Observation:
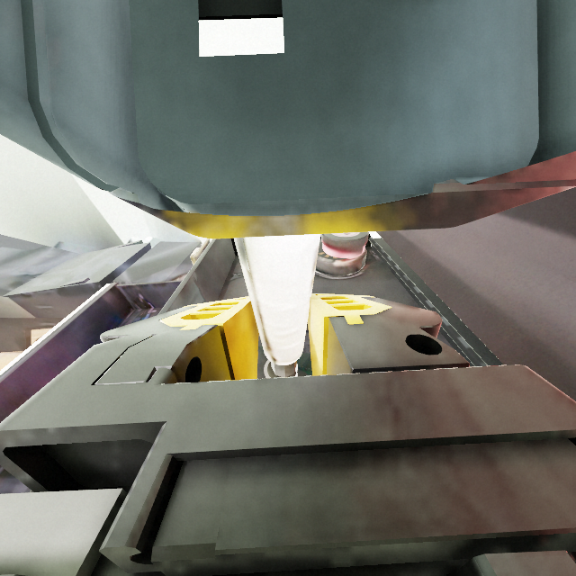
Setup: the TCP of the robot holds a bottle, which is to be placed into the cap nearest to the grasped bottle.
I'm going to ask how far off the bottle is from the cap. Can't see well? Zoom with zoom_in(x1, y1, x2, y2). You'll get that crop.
zoom_in(220, 290, 340, 410)
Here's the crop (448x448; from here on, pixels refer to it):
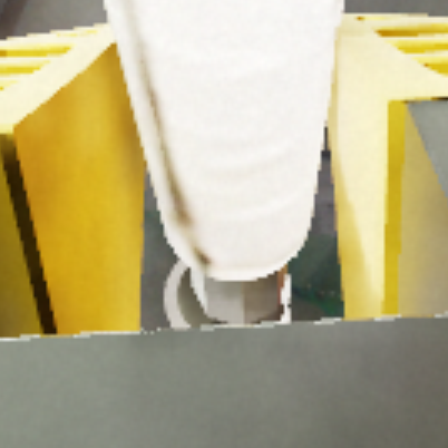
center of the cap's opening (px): (227, 290)
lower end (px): (239, 281)
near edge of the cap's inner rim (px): (234, 338)
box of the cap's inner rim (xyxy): [177, 247, 277, 338]
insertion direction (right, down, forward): [0.07, 0.80, 0.59]
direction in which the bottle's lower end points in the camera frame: [0.01, 0.75, 0.66]
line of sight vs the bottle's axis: 27°
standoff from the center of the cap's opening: 2.1 mm
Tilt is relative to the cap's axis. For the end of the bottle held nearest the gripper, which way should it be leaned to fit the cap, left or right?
left
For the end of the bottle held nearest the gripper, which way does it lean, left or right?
right
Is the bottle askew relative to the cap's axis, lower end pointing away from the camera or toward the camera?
away
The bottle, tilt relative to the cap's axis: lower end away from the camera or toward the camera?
away
